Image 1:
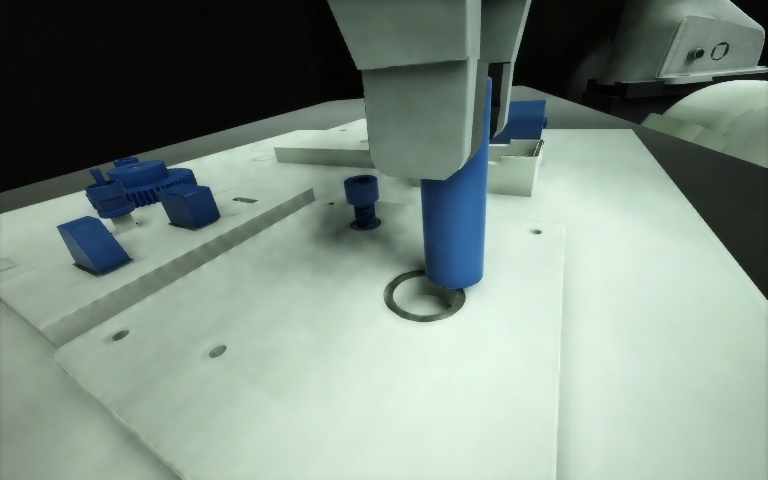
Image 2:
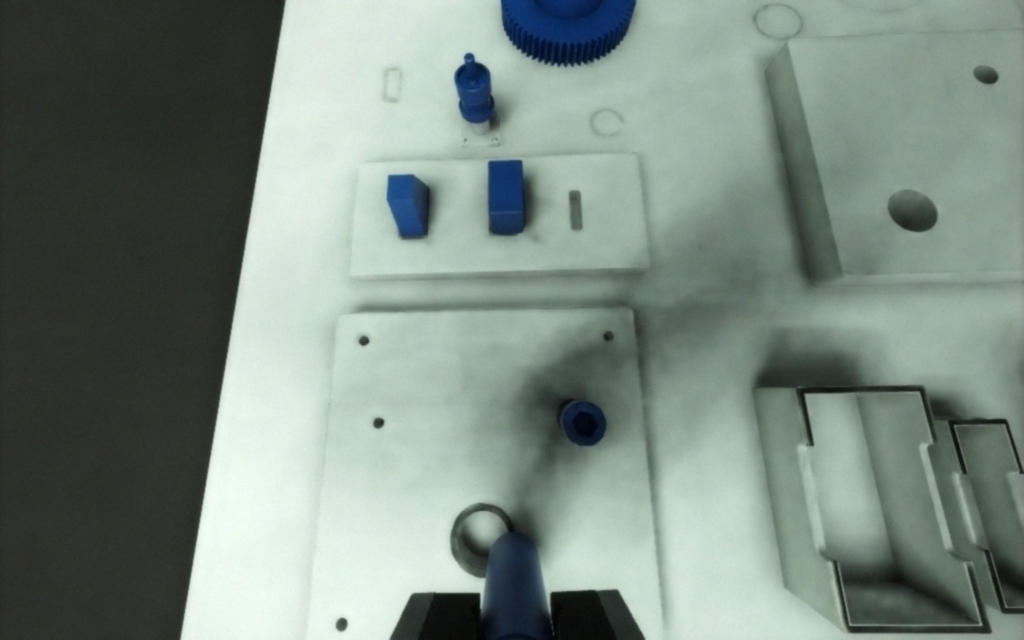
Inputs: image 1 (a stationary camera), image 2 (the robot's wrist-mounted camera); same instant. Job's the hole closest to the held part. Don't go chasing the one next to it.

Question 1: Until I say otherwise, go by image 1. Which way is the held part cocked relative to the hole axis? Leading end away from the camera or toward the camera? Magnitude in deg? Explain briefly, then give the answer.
If it were straight, the held part would be seen about 54° from end-on
It's seen about 56° from end-on
Its back end leans 56 - 54 = 2° away from the camera, so its leading end points toward the camera
Answer: toward, 2°
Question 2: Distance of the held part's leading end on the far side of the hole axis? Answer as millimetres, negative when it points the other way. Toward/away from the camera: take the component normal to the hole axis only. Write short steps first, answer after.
Image 1: leading end at (453, 273), hole at (424, 292)
Image 2: leading end at (513, 559), hole at (483, 539)
Let g be the gap along the axis, d the offset away from image 1's camera, and s the offset to the right in image 1
s ≈ 8.1 mm
In image 1 it looks 5.5 mm out along the axis: 0.77 g + 0.64 d - 0.04 s = 5.5
In image 2 it looks 2.6 mm out along the axis: 0.39 g - 0.52 d + 0.76 s = 2.6
Solving: g = 1.2 mm, d = 7.7 mm
Answer: 7.7
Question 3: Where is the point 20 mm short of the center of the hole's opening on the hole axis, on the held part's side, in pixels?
(422, 227)
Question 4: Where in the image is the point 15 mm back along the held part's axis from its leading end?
(453, 225)
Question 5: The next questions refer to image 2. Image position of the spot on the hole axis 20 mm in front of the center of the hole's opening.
(474, 574)
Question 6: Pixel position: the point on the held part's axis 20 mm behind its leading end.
(514, 595)
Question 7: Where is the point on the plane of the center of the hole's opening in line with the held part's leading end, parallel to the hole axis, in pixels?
(513, 557)
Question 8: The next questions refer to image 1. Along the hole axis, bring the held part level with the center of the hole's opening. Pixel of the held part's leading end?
(453, 276)
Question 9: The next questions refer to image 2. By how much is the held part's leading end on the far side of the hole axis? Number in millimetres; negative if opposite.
3.4
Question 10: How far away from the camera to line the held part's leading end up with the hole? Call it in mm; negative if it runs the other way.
-3.4
